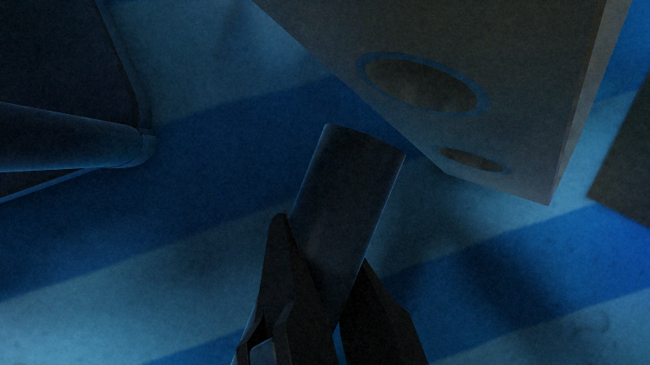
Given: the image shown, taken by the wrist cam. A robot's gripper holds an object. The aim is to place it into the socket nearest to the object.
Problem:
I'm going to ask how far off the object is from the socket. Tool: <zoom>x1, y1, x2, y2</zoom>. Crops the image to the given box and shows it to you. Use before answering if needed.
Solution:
<zoom>270, 20, 560, 310</zoom>
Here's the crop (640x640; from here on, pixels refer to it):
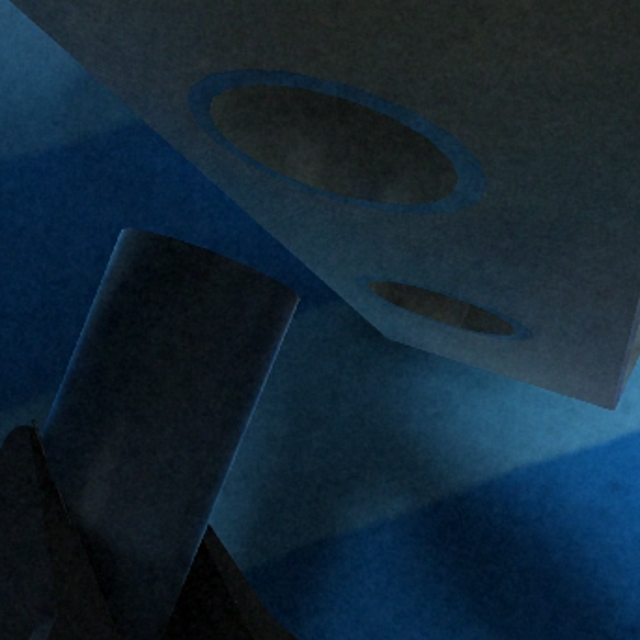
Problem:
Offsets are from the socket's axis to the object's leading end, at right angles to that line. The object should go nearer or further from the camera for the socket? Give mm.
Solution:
Nearer, 15.1 mm.
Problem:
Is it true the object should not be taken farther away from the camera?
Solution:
Yes
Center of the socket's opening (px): (326,151)
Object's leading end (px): (208,266)
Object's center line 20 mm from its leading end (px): (156,395)
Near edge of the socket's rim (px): (356,102)
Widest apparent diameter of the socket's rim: 259 px
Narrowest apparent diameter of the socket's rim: 93 px
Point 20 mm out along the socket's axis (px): (260,309)
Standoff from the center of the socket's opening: 15.4 mm
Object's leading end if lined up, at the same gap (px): (275,273)
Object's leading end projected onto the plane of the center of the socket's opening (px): (250,164)
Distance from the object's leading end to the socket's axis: 17.2 mm
